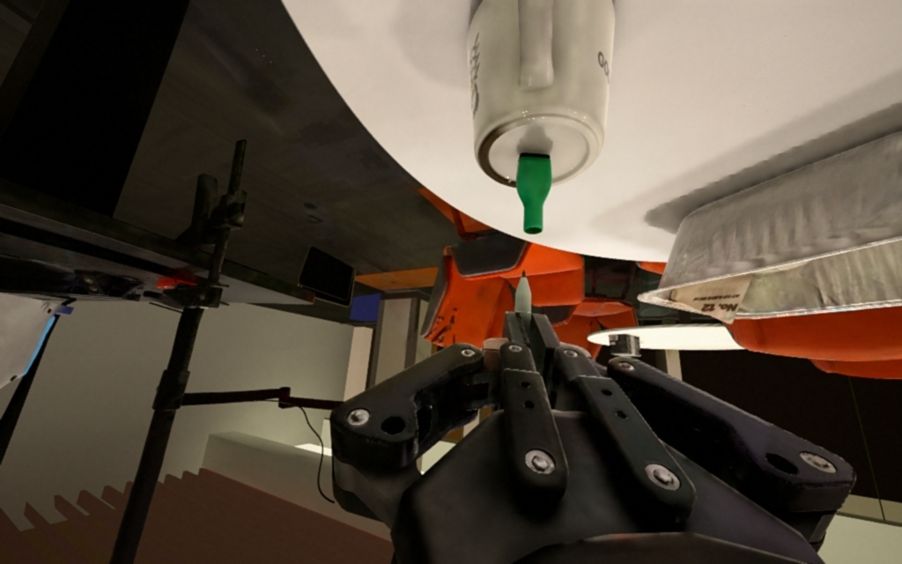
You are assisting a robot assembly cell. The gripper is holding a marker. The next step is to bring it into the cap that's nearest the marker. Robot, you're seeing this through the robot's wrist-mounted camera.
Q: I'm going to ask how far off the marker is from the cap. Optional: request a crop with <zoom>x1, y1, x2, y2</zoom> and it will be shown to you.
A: <zoom>470, 210, 580, 320</zoom>
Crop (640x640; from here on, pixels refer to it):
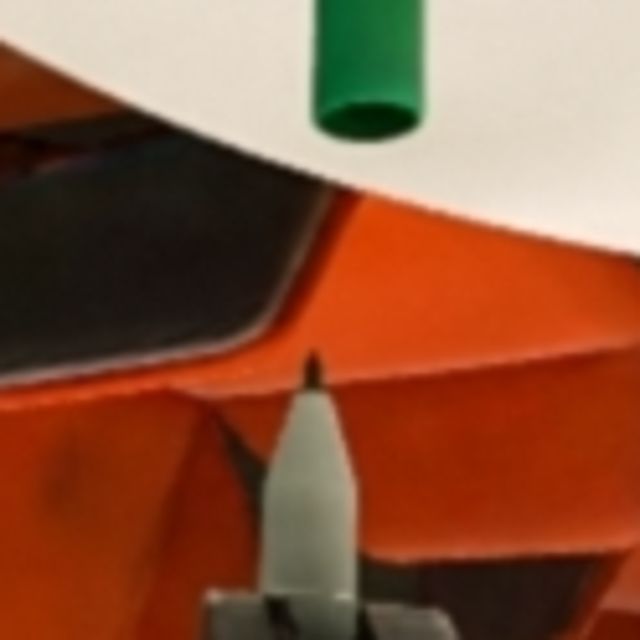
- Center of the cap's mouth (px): (368, 122)
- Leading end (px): (313, 345)
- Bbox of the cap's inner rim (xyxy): [318, 101, 418, 141]
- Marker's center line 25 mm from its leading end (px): (306, 604)
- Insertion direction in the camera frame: [0.08, -0.96, 0.26]
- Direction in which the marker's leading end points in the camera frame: [0.09, -0.96, 0.26]
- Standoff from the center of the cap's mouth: 2.2 cm
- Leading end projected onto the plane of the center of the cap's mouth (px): (317, 133)

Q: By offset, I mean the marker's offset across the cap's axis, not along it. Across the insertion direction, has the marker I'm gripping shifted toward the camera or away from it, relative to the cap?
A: It has shifted away from the camera.

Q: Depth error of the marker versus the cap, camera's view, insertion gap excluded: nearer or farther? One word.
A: farther

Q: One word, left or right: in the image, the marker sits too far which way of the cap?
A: left

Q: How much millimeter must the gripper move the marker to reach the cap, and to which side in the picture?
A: 5 mm to the right
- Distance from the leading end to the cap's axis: 0.5 cm
